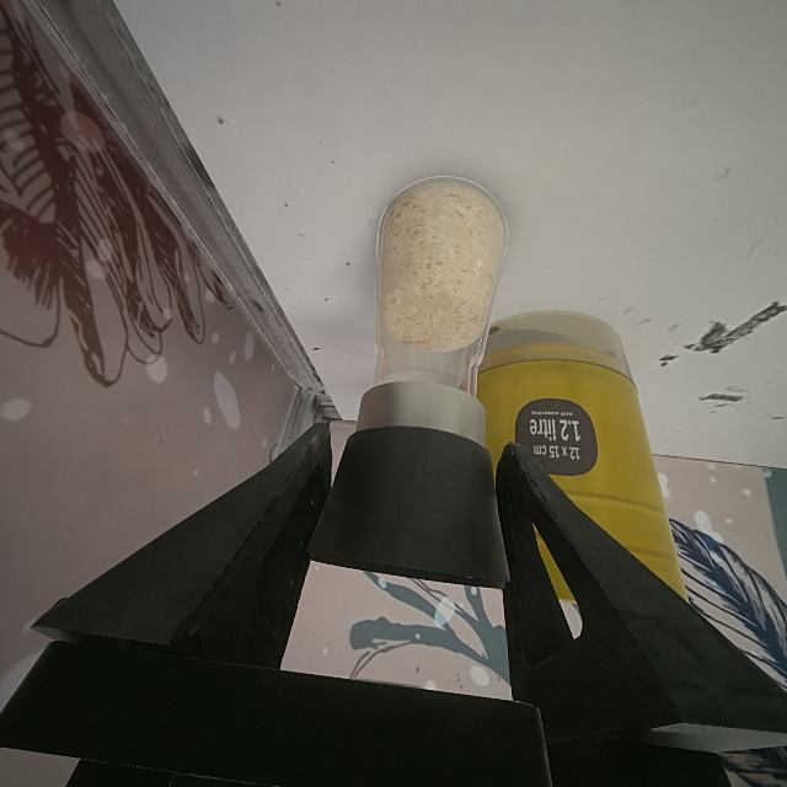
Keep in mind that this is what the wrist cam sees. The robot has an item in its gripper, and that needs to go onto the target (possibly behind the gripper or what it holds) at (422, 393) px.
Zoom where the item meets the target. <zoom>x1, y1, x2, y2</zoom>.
<zoom>280, 280, 650, 650</zoom>
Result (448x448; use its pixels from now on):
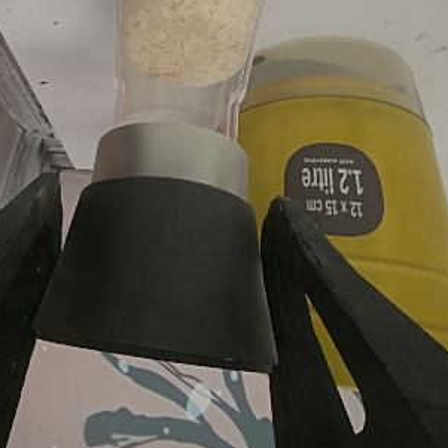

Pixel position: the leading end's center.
(171, 156)

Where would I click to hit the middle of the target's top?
(172, 137)

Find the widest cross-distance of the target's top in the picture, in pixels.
128 px

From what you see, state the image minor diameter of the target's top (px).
56 px

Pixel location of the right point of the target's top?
(236, 145)

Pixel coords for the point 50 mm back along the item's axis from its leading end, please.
(153, 329)

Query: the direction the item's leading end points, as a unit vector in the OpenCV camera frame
[0.13, -0.90, 0.42]

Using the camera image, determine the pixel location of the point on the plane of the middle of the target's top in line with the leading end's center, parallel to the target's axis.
(173, 139)

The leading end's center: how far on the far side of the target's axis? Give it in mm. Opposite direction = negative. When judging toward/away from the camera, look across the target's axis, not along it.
2

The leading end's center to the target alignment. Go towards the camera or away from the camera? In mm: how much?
towards, 2 mm

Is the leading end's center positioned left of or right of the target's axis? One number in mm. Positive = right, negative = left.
0

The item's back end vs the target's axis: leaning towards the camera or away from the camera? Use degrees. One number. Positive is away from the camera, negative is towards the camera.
0
